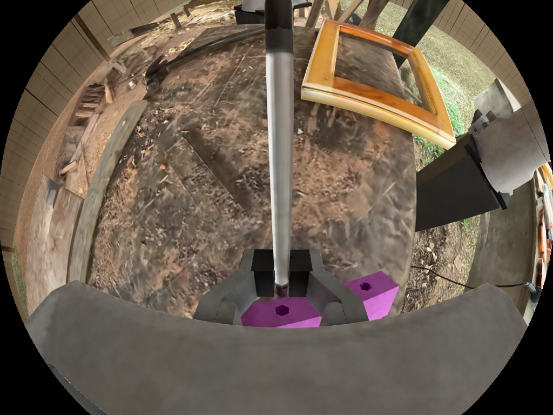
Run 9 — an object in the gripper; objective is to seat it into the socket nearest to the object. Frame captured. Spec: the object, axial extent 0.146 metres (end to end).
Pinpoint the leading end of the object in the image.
[281, 292]

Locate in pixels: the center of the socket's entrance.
[282, 310]

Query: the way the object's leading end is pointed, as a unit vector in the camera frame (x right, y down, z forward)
[0.02, 0.81, 0.58]

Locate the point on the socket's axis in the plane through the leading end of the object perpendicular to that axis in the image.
[281, 293]

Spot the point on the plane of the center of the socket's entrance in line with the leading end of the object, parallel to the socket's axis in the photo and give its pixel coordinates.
[282, 310]

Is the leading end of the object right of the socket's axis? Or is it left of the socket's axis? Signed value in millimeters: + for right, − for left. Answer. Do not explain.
+0.3

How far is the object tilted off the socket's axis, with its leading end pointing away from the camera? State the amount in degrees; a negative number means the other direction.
+17.5

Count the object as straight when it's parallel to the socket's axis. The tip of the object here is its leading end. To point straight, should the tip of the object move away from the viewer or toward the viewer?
toward
